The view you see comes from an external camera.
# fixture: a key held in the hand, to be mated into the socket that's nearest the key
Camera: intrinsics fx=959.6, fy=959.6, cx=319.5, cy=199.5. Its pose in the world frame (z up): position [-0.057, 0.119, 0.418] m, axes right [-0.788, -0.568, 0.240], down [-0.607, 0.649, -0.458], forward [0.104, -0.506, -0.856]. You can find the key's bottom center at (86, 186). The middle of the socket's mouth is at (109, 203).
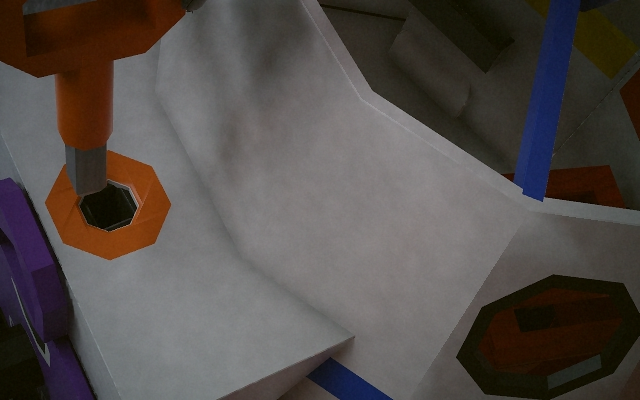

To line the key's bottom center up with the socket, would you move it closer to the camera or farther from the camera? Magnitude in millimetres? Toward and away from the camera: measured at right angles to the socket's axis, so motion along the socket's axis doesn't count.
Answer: Farther, 4.9 mm
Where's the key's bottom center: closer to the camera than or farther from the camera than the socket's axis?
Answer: Closer
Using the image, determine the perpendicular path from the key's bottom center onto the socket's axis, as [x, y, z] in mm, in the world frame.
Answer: [-2.0, -7.7, 0.0]
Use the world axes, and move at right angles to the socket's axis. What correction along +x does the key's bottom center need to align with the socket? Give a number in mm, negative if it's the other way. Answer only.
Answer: -2.0
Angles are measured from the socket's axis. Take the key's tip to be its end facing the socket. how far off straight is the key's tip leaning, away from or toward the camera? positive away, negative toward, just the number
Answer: -9.1°
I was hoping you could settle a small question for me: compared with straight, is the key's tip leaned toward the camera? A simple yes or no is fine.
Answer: Yes
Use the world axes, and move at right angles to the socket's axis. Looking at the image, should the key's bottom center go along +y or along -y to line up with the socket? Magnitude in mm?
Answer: -y, 7.7 mm
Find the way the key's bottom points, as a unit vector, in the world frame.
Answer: [-0.14, 0.09, -0.99]
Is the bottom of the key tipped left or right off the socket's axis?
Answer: Right
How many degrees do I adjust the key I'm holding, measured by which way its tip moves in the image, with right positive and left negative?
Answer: -3.3°
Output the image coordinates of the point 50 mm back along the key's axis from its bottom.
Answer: (83, 47)
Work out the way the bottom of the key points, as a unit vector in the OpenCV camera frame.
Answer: [-0.18, 0.60, 0.78]
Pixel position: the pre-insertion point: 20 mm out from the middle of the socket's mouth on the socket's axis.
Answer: (113, 168)
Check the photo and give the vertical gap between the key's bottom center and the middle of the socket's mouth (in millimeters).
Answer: 18.2 mm
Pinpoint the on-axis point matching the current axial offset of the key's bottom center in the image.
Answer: (112, 172)
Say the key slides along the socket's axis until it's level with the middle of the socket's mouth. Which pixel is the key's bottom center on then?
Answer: (84, 217)
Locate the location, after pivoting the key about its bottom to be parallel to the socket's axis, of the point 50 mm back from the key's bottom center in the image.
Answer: (94, 76)
